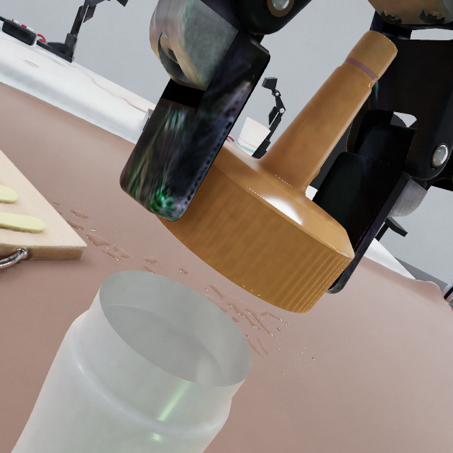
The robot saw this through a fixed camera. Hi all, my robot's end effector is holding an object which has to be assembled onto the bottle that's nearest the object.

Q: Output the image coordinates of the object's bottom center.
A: (229, 246)

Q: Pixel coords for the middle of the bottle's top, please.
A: (157, 357)

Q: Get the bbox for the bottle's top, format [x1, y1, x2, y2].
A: [75, 301, 232, 427]

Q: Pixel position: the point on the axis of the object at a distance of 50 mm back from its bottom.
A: (355, 77)

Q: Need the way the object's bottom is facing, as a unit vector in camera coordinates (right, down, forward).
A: [-0.55, 0.76, 0.33]

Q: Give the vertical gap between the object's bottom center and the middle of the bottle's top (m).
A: 0.0377 m

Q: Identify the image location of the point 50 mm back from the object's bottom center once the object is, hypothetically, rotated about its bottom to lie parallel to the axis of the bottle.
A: (342, 64)

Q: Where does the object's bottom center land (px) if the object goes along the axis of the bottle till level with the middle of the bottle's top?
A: (165, 348)

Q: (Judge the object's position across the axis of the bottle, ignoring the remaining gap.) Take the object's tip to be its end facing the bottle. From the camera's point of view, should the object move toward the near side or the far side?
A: Toward the near side.

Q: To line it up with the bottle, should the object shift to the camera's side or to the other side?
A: the camera's side

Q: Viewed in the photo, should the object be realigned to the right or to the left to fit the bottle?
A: Left

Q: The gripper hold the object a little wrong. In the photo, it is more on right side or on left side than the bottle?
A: Right side

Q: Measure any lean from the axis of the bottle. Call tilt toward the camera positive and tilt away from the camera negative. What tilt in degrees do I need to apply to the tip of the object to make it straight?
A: -5.3°

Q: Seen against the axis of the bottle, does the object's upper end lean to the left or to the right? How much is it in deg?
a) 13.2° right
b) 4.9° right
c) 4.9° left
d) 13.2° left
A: b

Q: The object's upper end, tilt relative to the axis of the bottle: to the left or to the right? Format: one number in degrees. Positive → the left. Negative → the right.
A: -4.9

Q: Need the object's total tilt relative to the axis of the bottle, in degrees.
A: 7.2°
